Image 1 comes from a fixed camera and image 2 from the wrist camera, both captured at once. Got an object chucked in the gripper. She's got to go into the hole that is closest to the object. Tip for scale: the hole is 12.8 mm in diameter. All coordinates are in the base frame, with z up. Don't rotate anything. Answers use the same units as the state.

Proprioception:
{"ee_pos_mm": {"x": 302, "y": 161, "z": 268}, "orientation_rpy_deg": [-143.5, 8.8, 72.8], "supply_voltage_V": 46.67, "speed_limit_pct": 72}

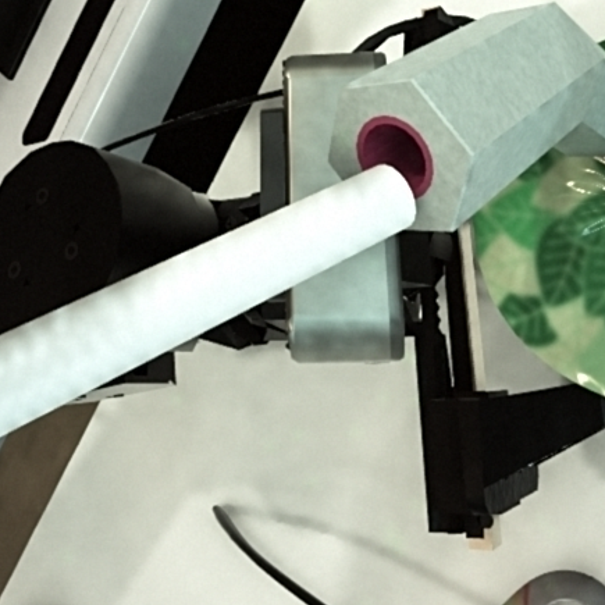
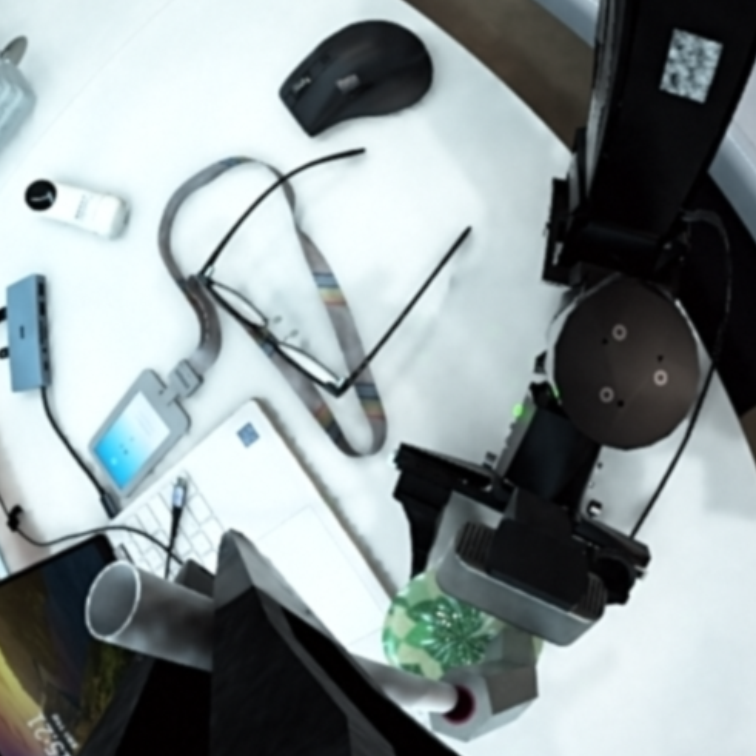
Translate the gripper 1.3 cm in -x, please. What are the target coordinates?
{"x": 289, "y": 161, "z": 268}
